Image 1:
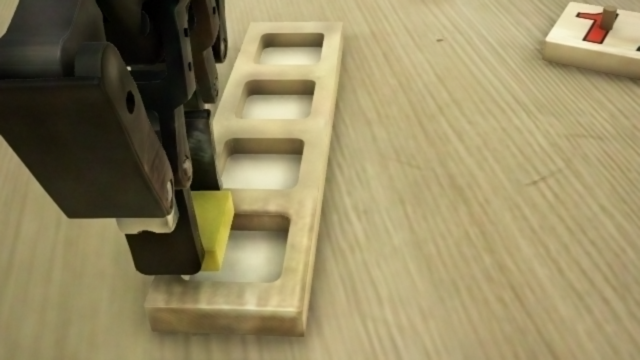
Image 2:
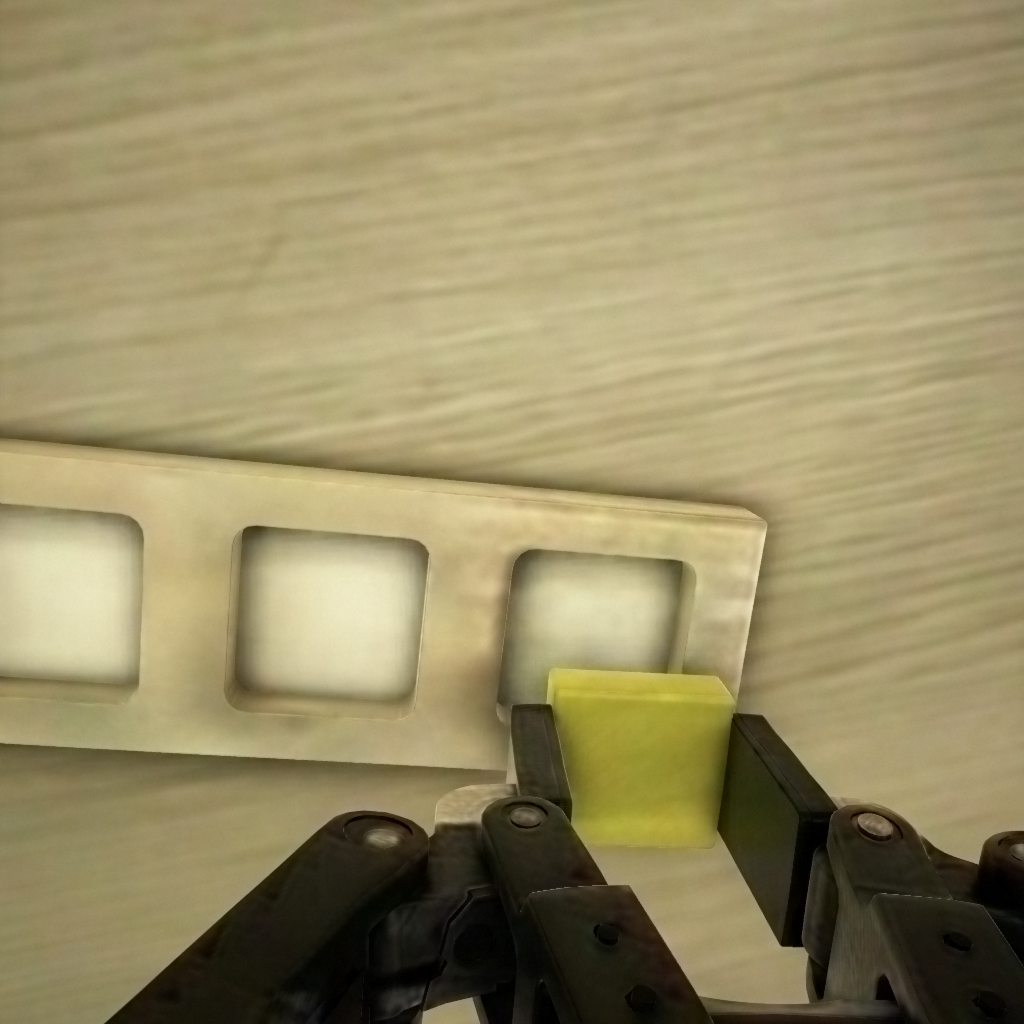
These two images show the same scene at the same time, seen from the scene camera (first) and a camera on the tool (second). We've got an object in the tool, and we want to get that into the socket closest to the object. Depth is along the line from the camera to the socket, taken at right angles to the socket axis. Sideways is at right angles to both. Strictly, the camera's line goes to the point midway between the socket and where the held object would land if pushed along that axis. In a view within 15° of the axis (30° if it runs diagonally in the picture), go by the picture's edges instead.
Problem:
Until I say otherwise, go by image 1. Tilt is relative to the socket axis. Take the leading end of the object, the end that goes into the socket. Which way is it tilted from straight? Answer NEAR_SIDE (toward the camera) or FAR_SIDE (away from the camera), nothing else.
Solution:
NEAR_SIDE
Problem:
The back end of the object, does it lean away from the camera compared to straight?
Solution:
Yes
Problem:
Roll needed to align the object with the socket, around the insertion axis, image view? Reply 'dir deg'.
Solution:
cw 2
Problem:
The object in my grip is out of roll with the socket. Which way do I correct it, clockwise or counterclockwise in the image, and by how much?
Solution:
Clockwise, by 2°.
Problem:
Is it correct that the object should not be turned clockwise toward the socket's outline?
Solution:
No
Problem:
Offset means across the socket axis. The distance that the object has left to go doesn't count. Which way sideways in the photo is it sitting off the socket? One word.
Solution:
left
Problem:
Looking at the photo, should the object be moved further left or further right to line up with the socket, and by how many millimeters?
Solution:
Further right, 17 mm
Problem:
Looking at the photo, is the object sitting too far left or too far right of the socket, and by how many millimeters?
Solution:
Too far left, 17 mm
